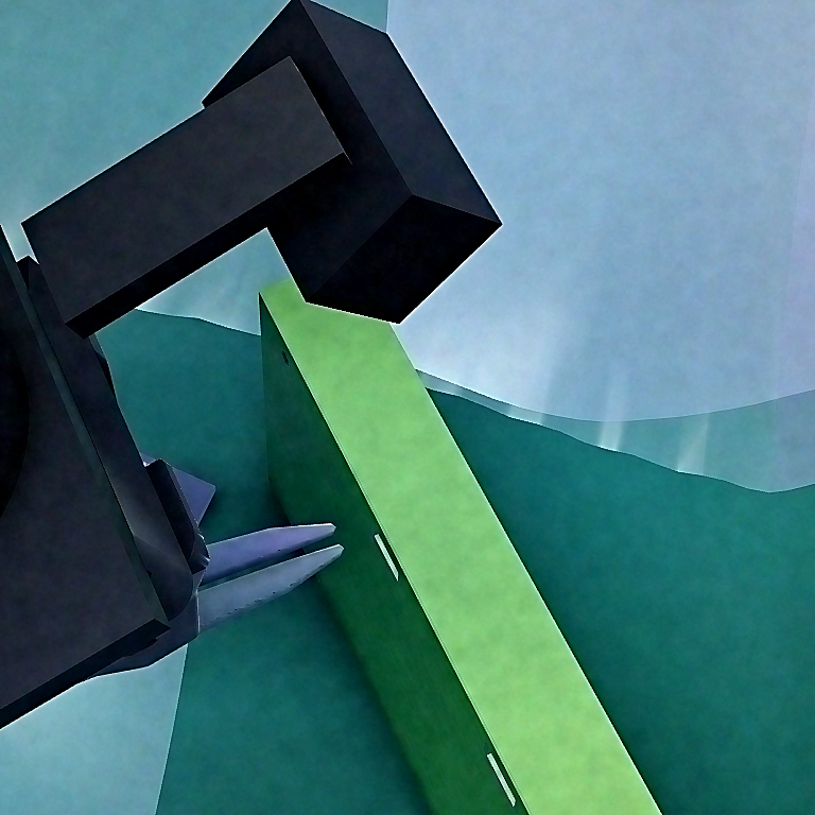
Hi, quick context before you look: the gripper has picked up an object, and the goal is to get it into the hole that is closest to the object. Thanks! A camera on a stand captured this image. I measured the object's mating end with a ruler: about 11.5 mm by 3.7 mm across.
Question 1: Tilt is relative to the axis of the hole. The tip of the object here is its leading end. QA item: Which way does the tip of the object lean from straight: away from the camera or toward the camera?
The tip leans 4° away from the camera.

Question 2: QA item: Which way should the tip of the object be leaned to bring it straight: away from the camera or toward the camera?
The tip should be leaned 4° toward the camera.

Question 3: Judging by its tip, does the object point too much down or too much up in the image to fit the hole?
down

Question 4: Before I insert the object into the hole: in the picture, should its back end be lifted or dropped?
Dropped

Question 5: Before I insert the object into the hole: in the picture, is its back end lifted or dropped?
Lifted

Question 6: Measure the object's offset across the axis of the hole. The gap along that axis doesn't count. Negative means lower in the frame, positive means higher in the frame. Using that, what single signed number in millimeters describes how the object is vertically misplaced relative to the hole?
+7.2 mm
